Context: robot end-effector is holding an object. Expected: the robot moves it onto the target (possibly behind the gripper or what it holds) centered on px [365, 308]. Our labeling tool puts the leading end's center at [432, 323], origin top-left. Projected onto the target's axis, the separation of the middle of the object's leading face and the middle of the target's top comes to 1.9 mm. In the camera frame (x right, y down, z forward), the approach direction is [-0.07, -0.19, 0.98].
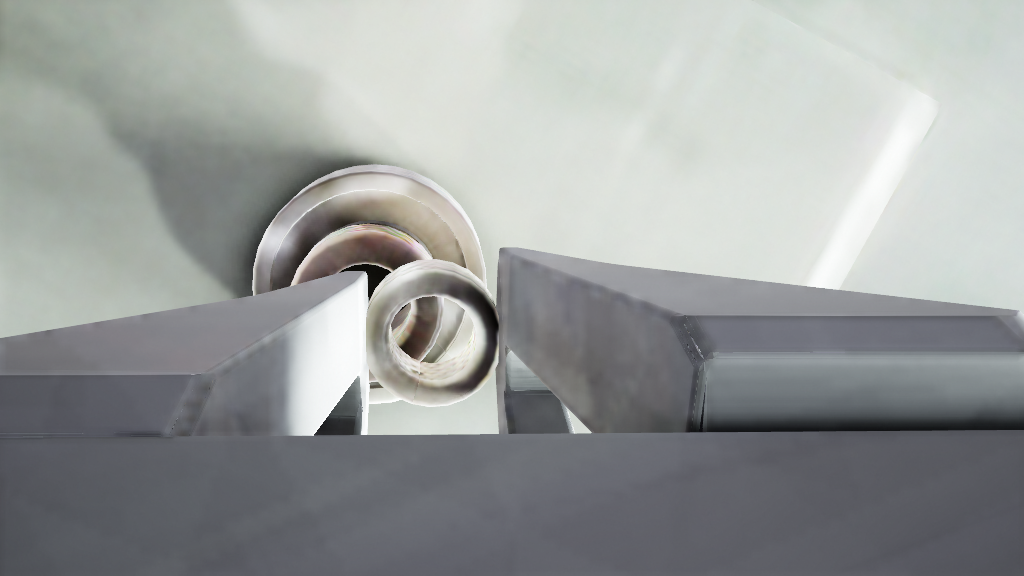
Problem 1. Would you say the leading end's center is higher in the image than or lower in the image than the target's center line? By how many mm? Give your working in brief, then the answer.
Leading end at [432, 323], target at [365, 308]
Gap along the axis ≈ 1.9 mm
Pushed straight on, it lands at [432, 319]
Its miss has a component of 11.7 px down in the image
Scale that way ≈ 8.0 px/mm
Offset = 11.7 / 8.0 = 1.5 mm
Final answer: lower, 1.5 mm
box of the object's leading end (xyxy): [365, 258, 498, 387]
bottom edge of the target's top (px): [367, 384]
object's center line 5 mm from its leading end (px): [432, 332]
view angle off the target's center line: 13°
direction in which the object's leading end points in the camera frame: [-0.08, -0.19, 0.98]
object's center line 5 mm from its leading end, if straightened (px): [432, 332]
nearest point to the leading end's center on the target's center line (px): [364, 312]
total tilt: 1°
